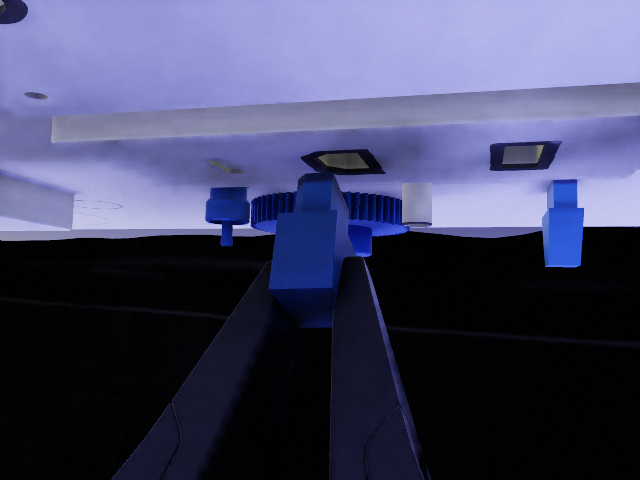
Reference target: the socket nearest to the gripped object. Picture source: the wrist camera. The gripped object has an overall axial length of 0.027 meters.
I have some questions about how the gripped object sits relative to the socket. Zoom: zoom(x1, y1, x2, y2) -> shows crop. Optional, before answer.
zoom(220, 110, 440, 330)
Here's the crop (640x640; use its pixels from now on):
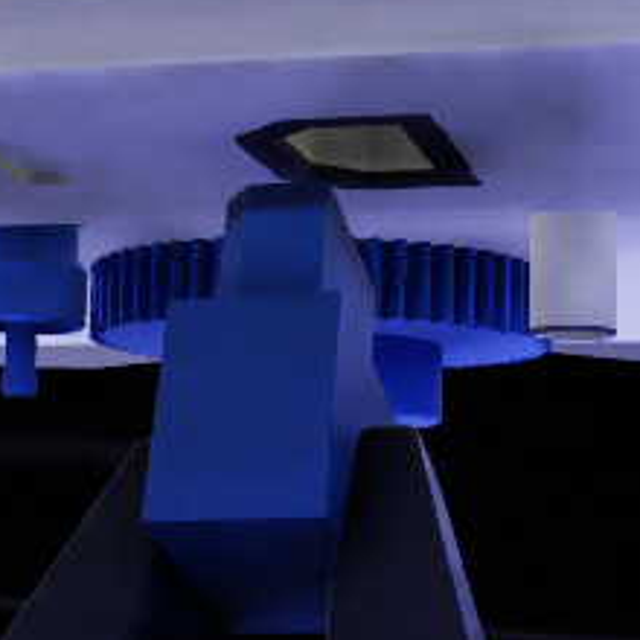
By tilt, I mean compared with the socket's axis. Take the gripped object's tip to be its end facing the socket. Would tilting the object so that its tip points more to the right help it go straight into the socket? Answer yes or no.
no
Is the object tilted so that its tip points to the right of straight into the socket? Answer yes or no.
yes
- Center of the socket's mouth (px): [357, 156]
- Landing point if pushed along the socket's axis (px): [303, 155]
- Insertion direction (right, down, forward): [0.03, -0.99, 0.10]
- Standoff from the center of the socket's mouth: 6.7 mm
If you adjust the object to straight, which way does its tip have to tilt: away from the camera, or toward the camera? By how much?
Toward the camera, 22 degrees
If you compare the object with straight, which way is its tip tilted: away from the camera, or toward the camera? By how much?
Away from the camera, 22 degrees
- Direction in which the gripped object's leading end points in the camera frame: [0.07, -0.89, 0.46]
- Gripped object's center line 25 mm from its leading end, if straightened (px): [292, 582]
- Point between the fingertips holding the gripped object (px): [308, 448]
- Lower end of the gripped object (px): [301, 244]
